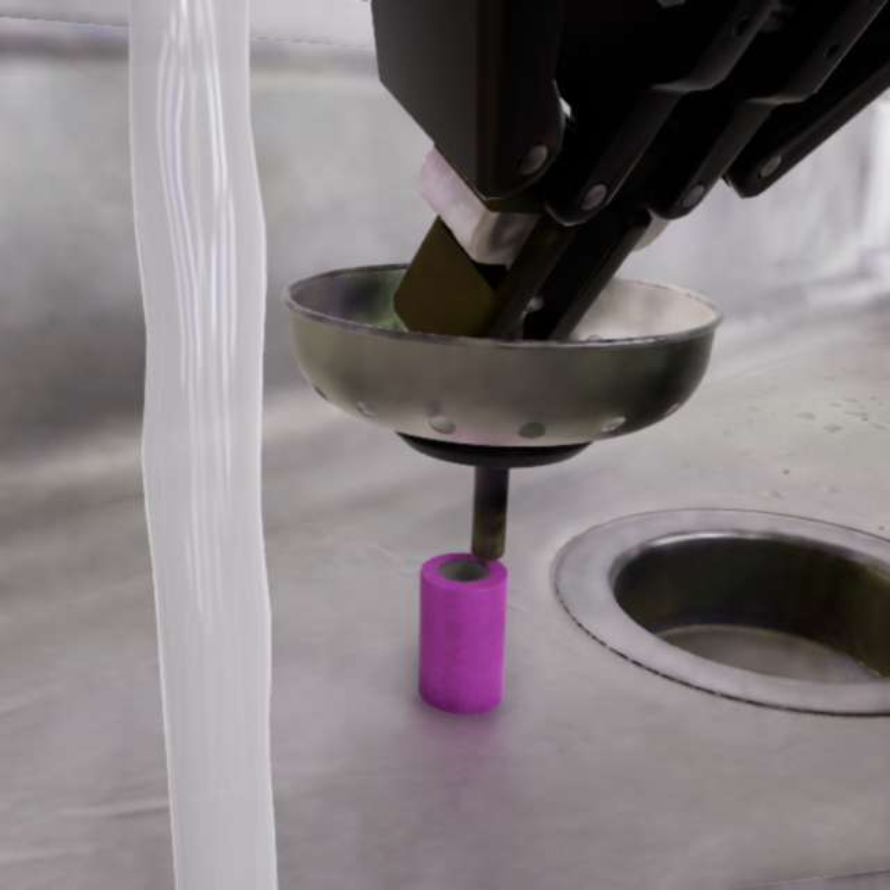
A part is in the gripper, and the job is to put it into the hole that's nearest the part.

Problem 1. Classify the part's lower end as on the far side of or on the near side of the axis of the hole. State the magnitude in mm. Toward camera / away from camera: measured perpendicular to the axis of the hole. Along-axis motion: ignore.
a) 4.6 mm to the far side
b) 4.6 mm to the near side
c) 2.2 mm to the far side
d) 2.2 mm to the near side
a

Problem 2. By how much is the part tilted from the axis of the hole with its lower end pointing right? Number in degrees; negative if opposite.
-1

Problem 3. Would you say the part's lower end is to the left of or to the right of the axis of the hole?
Right

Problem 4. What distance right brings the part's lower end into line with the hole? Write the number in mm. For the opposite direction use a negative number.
-4.4

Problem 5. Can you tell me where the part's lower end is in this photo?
[487, 556]

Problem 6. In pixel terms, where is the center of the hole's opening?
[464, 570]

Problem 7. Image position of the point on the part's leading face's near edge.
[487, 563]

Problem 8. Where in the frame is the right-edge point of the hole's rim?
[487, 571]

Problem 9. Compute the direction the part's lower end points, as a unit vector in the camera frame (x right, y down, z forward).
[-0.03, 0.95, 0.32]

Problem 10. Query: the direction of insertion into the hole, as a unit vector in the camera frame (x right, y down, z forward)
[-0.02, 0.95, 0.31]

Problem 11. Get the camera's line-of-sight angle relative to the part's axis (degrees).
65 deg

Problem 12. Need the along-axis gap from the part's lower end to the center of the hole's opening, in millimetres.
1.1 mm

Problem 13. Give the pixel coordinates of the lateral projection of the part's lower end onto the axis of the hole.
[464, 565]

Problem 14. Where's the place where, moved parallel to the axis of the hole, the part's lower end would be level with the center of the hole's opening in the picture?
[487, 561]
